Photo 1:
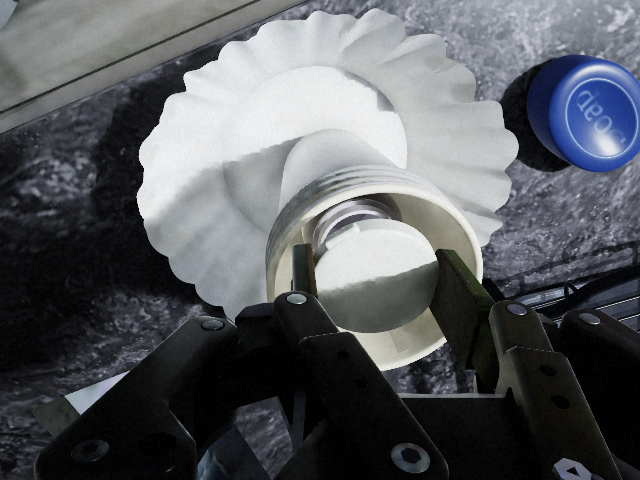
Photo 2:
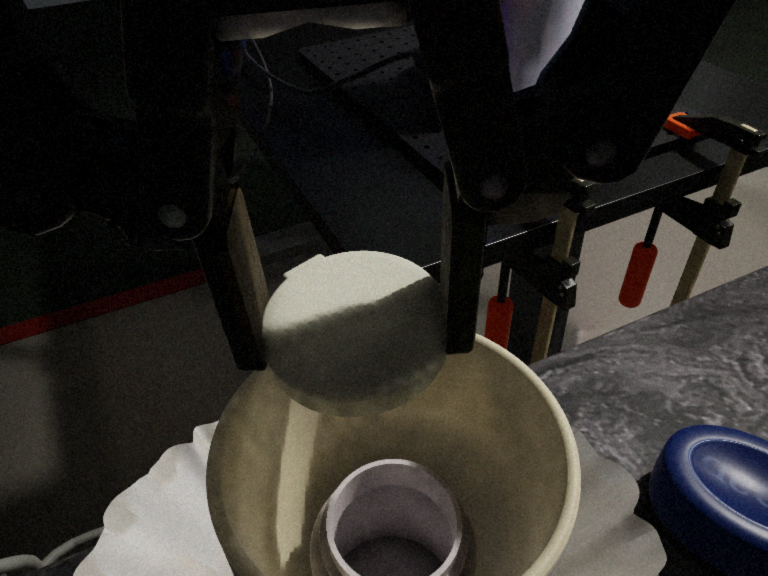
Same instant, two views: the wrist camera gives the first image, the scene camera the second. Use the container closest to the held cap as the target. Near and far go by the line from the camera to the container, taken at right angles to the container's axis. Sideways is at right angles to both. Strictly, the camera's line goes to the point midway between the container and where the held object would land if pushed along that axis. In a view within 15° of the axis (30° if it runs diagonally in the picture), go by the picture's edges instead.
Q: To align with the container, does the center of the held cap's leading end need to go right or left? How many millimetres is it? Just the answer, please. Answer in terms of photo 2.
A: 6.5 mm right
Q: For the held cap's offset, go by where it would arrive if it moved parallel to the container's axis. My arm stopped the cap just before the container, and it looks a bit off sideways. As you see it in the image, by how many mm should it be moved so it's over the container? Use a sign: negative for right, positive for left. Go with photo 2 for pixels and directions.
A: -6.5 mm
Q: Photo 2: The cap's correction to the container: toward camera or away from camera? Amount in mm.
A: Toward camera, 17.5 mm.
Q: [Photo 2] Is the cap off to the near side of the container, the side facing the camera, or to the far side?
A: far
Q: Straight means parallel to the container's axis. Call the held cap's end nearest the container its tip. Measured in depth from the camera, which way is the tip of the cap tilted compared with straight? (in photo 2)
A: Away from the camera
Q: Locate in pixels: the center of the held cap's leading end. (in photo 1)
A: (372, 272)
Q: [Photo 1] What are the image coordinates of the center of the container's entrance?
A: (377, 288)
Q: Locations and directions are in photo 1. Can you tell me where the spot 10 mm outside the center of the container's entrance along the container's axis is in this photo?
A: (382, 302)
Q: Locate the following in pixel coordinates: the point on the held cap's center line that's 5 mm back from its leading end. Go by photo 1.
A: (374, 281)
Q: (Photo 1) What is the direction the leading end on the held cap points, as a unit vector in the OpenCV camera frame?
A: [-0.06, -0.55, 0.83]
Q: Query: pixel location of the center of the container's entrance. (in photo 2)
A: (392, 441)
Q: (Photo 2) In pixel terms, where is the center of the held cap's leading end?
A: (357, 336)
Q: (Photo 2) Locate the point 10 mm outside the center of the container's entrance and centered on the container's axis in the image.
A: (391, 415)
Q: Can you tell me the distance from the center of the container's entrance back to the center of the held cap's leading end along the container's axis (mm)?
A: 17.8
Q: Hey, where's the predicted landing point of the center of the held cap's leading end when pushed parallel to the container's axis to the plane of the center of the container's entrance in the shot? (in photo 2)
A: (362, 385)
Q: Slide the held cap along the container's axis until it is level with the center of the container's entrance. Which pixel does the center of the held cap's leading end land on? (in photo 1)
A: (363, 248)
